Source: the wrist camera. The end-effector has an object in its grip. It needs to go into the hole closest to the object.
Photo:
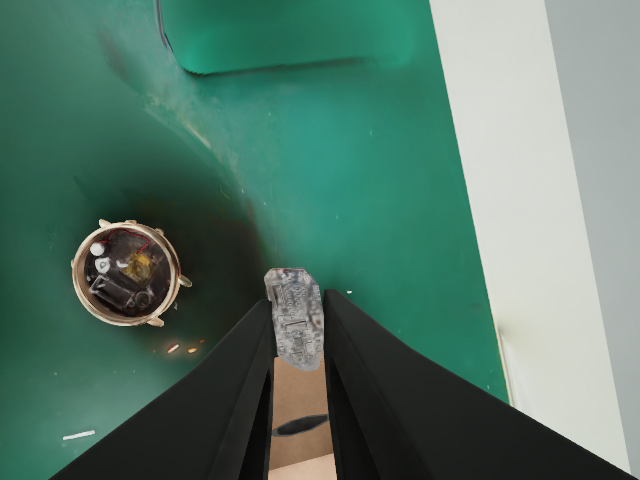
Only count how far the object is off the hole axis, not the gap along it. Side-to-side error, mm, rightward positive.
6.9 mm
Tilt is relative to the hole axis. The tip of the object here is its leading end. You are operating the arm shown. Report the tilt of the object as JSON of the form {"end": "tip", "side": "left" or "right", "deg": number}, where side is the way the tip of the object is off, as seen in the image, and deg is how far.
{"end": "tip", "side": "left", "deg": 6}
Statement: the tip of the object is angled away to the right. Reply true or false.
false
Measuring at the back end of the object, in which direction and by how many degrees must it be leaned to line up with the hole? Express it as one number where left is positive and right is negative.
+6°
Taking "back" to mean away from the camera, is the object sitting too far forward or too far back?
too far forward
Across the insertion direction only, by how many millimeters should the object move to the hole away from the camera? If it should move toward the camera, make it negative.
+5.6 mm
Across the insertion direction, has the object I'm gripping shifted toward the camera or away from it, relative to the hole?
It has shifted toward the camera.
